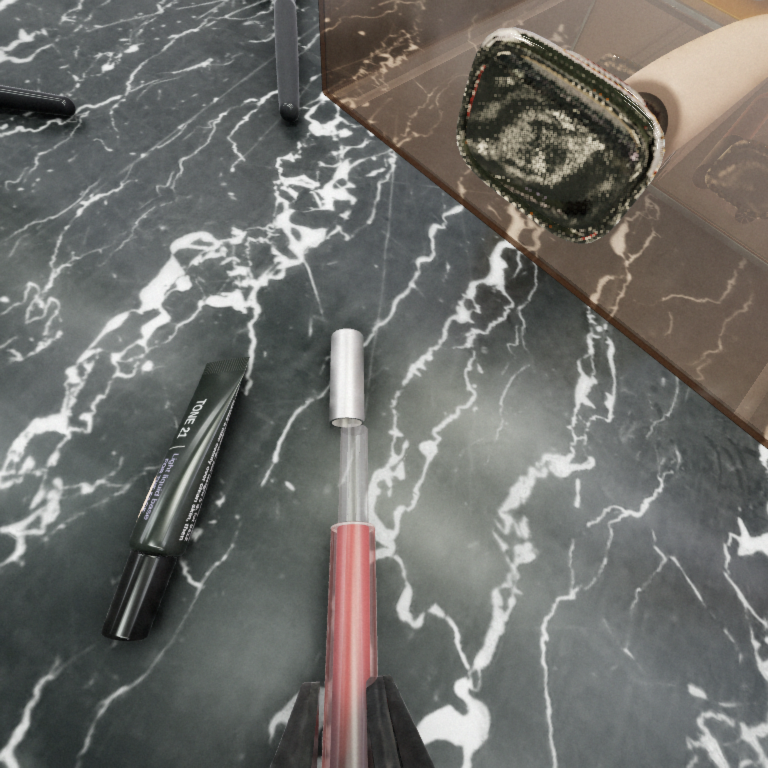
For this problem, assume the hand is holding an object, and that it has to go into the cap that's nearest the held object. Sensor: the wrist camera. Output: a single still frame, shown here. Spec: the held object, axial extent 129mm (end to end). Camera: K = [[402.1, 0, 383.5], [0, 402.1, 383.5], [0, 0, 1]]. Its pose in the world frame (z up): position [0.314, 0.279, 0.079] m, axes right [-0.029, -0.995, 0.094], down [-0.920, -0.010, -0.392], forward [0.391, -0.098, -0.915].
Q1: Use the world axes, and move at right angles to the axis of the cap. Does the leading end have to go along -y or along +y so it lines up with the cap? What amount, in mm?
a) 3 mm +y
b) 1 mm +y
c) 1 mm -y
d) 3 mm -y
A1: a
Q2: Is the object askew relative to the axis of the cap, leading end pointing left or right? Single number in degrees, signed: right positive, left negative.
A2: 1
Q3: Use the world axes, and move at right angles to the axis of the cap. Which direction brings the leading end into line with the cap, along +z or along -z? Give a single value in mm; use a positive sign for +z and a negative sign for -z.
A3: -2
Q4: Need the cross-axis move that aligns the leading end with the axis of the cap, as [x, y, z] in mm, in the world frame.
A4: [0.0, 2.9, -2.5]
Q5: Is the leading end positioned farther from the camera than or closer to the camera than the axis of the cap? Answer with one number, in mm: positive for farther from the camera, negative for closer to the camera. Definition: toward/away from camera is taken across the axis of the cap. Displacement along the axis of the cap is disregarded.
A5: -2
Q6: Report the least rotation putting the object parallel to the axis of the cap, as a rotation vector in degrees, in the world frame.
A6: [0, -10, 1]
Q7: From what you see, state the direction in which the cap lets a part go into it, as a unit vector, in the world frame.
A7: [1.00, 0.00, 0.00]
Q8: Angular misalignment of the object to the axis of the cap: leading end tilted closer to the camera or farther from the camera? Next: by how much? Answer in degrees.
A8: farther, 10°
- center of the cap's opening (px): x=346, y=423
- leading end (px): x=354, y=429
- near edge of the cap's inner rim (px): x=346, y=418
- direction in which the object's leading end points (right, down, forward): [-0.03, -0.84, 0.54]
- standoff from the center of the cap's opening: 4 mm
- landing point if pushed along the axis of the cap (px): x=354, y=421
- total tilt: 10°
